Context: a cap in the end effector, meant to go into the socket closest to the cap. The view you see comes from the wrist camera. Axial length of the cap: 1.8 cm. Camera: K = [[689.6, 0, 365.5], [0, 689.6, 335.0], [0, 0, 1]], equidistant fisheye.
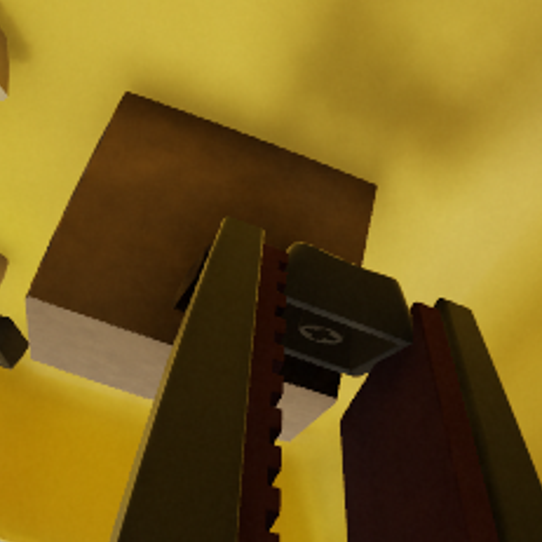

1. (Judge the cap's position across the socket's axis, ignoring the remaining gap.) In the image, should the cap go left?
Yes
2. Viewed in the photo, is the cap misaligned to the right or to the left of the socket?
Right
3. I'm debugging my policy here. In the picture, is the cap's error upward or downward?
Downward
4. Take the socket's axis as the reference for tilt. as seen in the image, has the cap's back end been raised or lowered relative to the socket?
it's been lowered.
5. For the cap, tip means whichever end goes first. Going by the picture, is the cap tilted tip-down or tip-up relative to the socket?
tip-up
